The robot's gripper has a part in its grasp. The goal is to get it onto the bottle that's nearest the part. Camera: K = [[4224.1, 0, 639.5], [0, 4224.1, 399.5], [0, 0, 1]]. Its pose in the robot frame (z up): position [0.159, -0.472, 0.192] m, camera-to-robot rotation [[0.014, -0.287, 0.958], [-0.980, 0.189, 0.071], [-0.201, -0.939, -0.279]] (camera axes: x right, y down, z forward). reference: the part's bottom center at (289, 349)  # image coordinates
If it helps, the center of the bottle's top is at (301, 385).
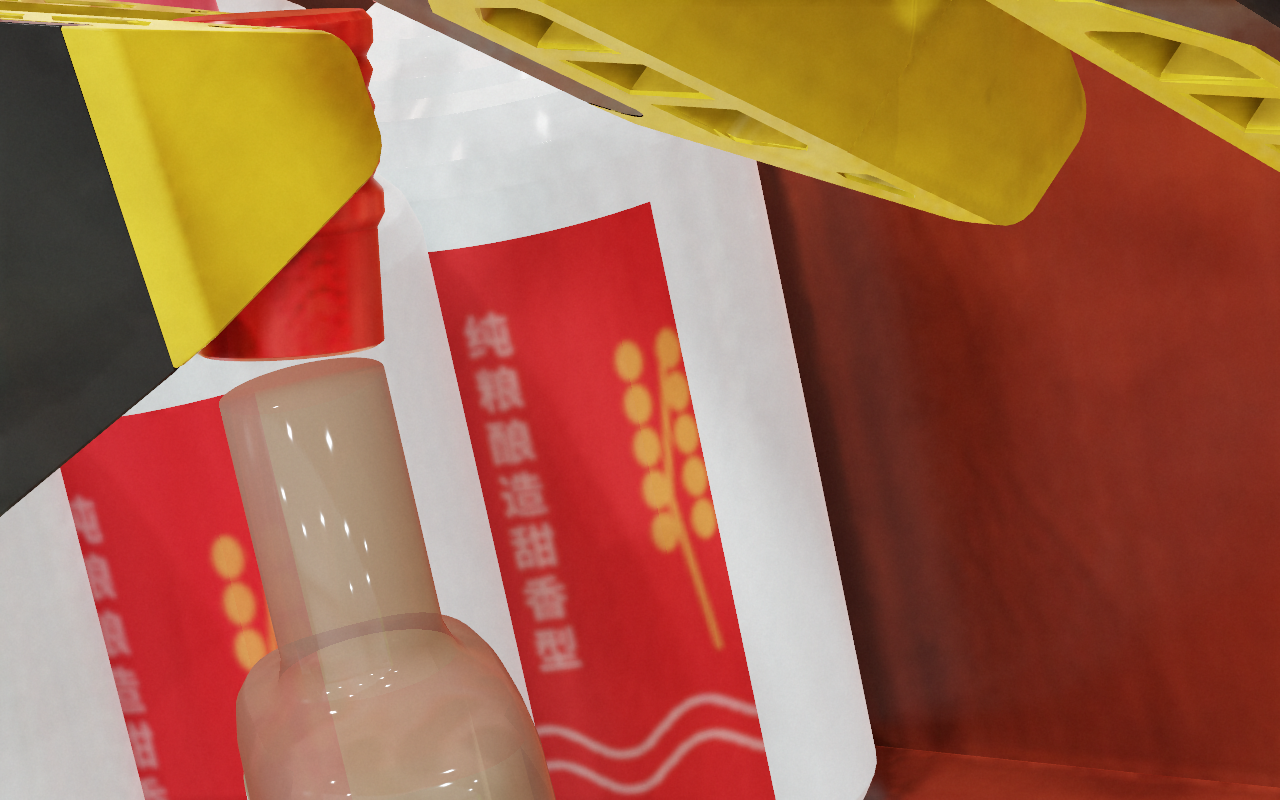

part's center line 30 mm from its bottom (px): (271, 74)
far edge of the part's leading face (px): (285, 339)
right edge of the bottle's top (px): (384, 366)
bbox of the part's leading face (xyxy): [194, 337, 385, 362]
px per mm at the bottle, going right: 9.2
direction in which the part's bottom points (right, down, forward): [0.05, 0.99, 0.13]
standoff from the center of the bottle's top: 3.6 mm
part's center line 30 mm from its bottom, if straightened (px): (226, 85)
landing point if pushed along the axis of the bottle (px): (297, 381)

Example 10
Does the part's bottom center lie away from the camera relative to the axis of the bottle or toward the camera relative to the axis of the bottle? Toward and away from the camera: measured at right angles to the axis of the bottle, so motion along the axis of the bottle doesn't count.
away

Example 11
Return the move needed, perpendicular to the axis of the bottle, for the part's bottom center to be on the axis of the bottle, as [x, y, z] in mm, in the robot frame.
[-2.2, -0.7, 0.0]

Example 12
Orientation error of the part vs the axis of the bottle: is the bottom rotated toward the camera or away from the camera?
toward

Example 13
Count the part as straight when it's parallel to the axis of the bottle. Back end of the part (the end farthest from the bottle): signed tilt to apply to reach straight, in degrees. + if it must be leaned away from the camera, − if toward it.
-7.8°

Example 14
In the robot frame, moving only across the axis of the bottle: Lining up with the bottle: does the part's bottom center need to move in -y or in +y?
-y

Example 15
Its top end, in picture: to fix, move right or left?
left

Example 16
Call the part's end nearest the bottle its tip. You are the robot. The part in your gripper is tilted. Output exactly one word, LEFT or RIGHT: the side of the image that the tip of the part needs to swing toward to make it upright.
RIGHT

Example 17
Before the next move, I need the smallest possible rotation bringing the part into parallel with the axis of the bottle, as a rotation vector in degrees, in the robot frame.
[-8, -9, 0]
